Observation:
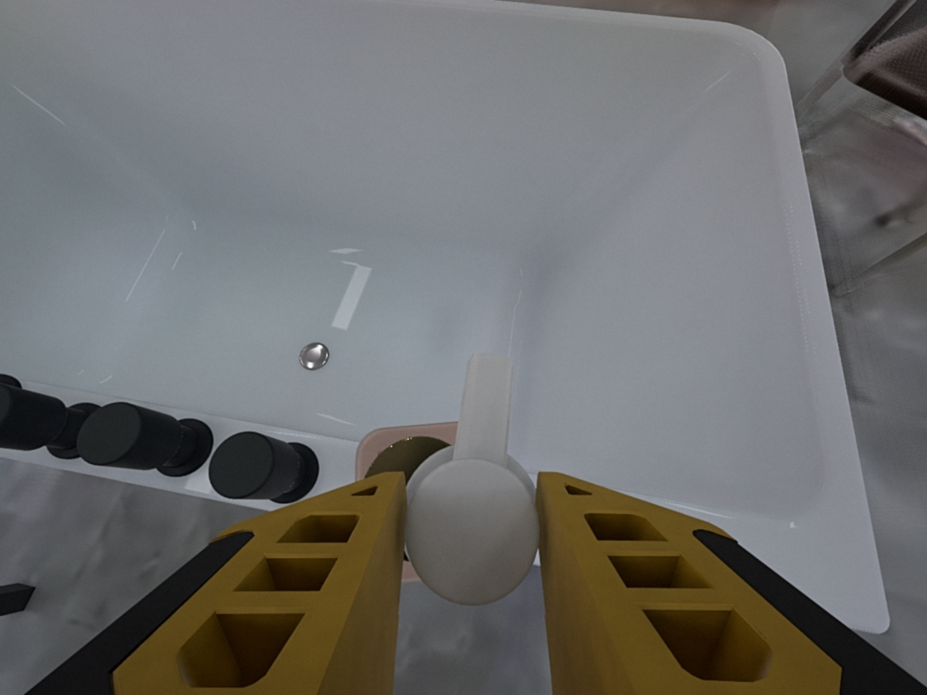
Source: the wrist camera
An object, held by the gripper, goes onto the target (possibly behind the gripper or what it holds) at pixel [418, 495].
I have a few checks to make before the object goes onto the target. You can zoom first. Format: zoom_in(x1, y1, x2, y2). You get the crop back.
zoom_in(250, 315, 630, 695)
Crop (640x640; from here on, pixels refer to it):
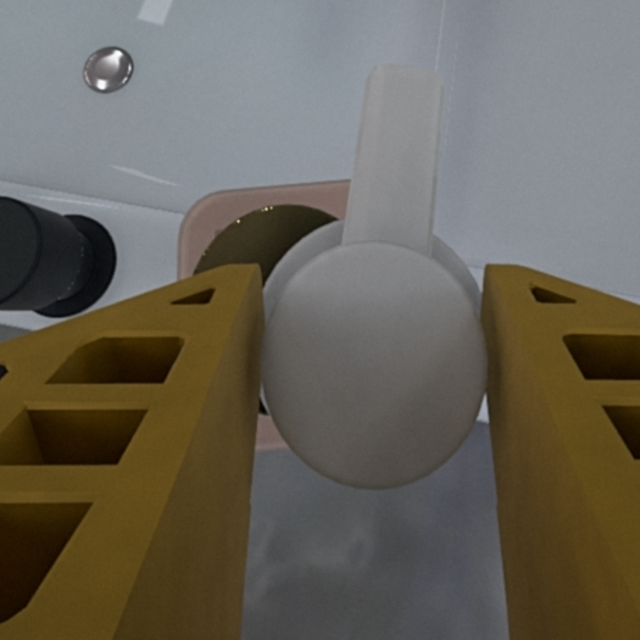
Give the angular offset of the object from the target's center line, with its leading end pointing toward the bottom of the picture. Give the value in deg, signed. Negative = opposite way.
-2
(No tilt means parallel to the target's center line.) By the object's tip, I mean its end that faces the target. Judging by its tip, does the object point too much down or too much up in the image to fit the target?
up
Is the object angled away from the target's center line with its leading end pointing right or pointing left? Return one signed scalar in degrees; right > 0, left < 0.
0
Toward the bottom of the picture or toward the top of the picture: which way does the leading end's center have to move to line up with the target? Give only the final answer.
up
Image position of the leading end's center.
(371, 338)
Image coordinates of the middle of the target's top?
(283, 304)
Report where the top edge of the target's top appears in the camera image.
(287, 202)
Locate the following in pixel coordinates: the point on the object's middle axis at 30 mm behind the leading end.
(373, 352)
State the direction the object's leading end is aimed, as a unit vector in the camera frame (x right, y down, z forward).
[0.01, 0.34, 0.94]
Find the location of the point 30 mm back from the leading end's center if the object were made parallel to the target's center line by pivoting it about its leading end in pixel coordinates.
(373, 345)
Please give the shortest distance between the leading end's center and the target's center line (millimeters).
19 mm
